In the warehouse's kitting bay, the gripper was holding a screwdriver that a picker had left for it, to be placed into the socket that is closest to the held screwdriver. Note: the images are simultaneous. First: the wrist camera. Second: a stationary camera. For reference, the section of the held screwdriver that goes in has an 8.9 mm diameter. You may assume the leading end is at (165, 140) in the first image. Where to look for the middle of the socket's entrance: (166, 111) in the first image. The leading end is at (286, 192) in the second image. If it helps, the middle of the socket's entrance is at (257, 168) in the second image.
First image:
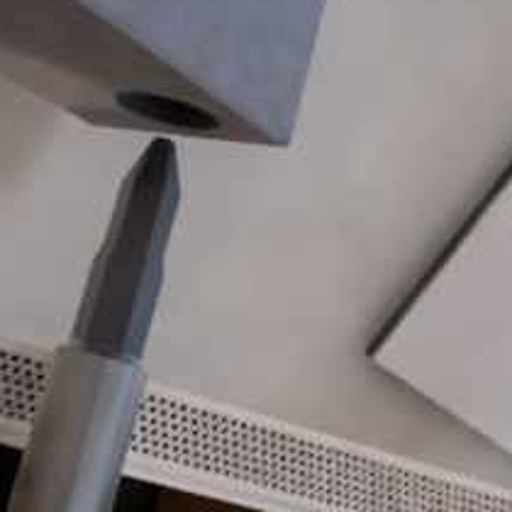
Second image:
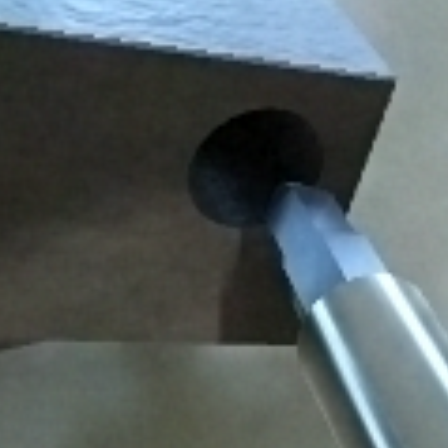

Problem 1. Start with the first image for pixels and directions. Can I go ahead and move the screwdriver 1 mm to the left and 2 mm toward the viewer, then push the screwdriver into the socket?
Not yet. Tilt the screwdriver's back end 5° away from the viewer, pivoting on its leading end. Then make that move, and push it straight in.
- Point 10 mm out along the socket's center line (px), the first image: (139, 212)
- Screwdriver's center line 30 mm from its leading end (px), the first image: (76, 450)
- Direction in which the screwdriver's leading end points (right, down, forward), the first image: [0.28, -0.93, 0.23]
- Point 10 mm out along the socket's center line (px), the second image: (297, 232)
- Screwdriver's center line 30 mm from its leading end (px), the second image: (399, 399)
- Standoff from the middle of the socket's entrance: 2 mm
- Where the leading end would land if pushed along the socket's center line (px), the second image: (277, 177)
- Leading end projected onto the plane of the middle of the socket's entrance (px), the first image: (171, 116)
